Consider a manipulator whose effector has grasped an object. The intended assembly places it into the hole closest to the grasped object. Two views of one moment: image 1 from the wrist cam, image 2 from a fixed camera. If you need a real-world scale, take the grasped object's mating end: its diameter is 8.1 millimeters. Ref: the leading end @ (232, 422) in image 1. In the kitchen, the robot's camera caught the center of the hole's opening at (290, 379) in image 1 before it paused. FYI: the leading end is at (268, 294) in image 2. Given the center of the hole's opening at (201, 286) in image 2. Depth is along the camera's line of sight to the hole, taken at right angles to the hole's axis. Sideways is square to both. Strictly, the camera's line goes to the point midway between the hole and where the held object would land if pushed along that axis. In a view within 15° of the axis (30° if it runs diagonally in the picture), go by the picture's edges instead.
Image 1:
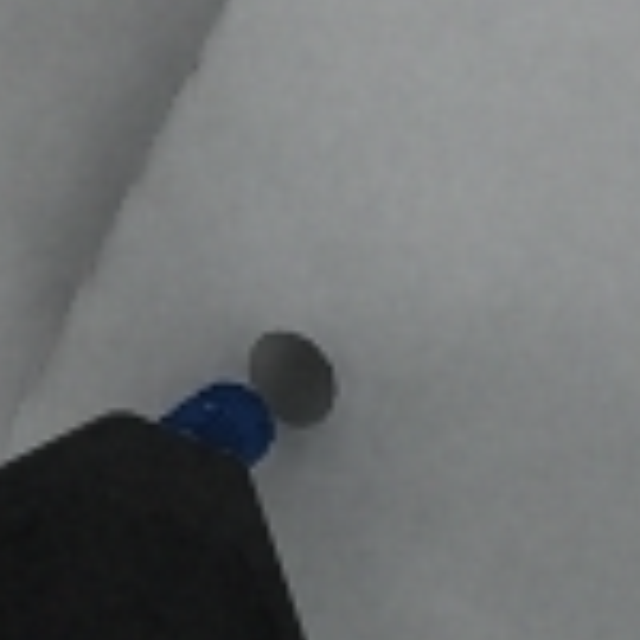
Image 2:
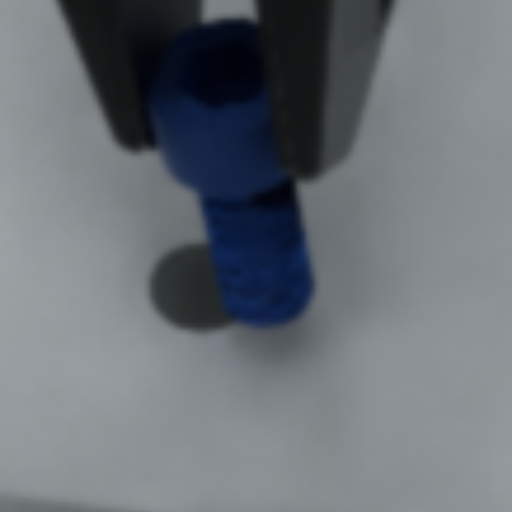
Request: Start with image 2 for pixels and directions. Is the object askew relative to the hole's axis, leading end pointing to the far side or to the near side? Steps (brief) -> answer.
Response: If it were straight, the object would be seen about 33° from end-on
It's seen about 39° from end-on
Its rear end leans 39 - 33 = 6° to the far side, so its leading end points to the near side
Answer: near side
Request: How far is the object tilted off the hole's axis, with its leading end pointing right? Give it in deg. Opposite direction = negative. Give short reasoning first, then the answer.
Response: Leading end at (268, 294)
20 mm back along its center line: (237, 141)
If it were straight, that would be at (276, 160)
The difference has a component of 39.6 px left
At about 12.33 px/mm, that's 39.6 / 12.33 = 3.2 mm
Its rear end leans asin(3.2 / 20) = 9° that way, so its leading end points right
Answer: 9
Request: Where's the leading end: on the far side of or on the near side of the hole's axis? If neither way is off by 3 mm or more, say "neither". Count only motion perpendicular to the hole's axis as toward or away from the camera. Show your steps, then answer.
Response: Image 2: leading end at (268, 294), hole at (201, 286)
Image 1: leading end at (232, 422), hole at (290, 379)
Let g be the gap along the axis, d the offset away from image 2's camera, and s the offset to the right in image 2
s ≈ 5.8 mm
In image 2 it looks -0.5 mm out along the axis: 0.54 g + 0.84 d - 0.02 s = -0.5
In image 1 it looks 6.5 mm out along the axis: 0.63 g - 0.3 d + 0.72 s = 6.5
Solving: g = 2.7 mm, d = -2.2 mm
Answer: neither
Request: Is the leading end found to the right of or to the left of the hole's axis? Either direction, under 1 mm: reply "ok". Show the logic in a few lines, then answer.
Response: Leading end at (268, 294), hole at (201, 286)
Gap along the axis ≈ 2.6 mm
Pushed straight in, it lands at (267, 310)
Its miss has a component of 66.9 px right
Scale that way ≈ 11.47 px/mm
Offset = 66.9 / 11.47 = 5.8 mm
Answer: right
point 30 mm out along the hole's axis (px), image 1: (70, 533)
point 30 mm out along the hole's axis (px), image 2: (206, 81)
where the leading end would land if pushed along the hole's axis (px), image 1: (248, 411)
